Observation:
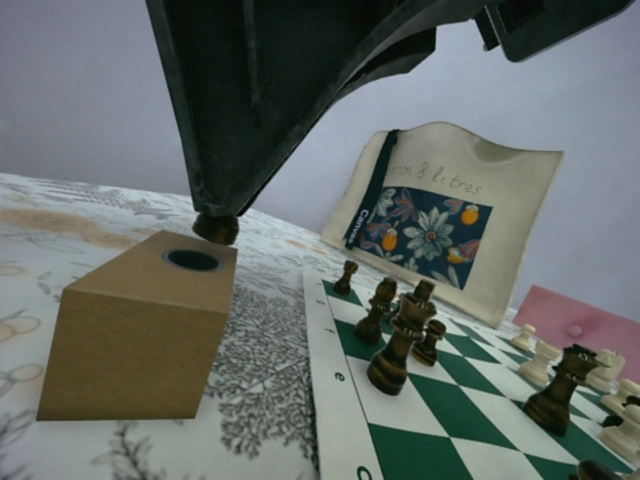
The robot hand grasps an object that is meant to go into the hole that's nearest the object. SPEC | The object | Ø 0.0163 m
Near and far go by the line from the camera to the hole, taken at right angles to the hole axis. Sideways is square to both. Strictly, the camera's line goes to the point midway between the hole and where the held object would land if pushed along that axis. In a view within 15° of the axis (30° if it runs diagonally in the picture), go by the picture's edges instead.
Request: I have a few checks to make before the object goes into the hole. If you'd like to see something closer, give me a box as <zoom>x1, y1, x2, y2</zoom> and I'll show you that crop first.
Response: <zoom>160, 180, 290, 310</zoom>
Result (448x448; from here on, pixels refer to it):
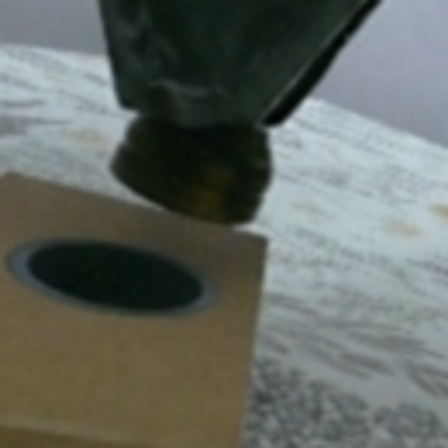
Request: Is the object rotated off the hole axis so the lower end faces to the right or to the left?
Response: left
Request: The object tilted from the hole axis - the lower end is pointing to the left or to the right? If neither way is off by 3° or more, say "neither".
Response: left
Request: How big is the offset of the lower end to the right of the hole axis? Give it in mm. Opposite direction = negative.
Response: 4
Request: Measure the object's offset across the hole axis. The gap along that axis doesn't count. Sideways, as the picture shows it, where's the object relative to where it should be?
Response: Too far right
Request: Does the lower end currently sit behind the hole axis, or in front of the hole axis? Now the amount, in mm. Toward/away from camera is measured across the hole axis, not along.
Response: 1 mm behind
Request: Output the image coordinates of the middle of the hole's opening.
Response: (119, 275)
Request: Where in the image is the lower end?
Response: (183, 194)
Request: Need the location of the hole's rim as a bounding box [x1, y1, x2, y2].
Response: [26, 244, 203, 310]
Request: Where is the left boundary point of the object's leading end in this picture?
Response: (106, 166)
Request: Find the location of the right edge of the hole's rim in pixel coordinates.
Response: (203, 291)
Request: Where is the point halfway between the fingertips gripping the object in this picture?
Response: (303, 114)
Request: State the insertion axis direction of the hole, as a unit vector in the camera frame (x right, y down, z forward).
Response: [-0.35, 0.93, 0.14]
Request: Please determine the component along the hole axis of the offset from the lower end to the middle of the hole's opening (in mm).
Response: 11
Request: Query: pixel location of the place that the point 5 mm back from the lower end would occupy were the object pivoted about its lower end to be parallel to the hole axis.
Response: (196, 153)
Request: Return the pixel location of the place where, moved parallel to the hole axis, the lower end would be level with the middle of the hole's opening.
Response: (158, 278)
